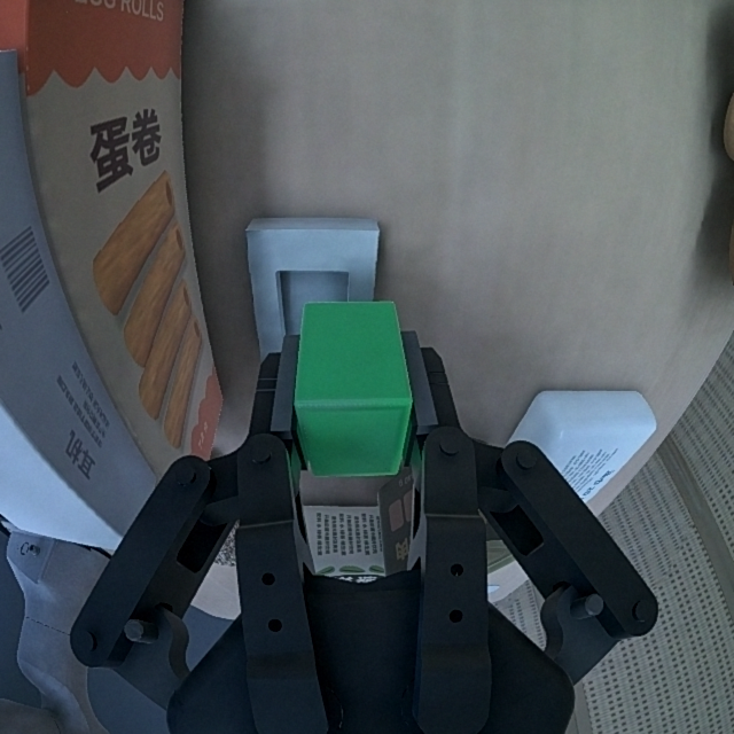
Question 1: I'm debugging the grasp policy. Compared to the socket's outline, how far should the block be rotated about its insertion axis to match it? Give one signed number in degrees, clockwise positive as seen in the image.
3°

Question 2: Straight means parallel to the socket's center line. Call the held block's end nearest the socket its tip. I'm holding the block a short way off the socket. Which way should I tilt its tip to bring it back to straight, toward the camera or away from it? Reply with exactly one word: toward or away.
away

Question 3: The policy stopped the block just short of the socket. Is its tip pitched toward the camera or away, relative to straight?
Its tip is pitched toward the camera.

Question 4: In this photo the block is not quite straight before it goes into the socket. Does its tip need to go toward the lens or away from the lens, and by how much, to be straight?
Away from the lens, 6°

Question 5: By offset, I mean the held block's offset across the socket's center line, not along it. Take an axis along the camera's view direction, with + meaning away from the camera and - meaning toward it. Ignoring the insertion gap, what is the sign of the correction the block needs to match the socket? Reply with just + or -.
+

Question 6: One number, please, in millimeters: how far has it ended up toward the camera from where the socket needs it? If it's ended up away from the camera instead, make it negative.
+7 mm

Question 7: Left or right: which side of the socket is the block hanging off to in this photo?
right

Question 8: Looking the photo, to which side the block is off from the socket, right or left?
Right
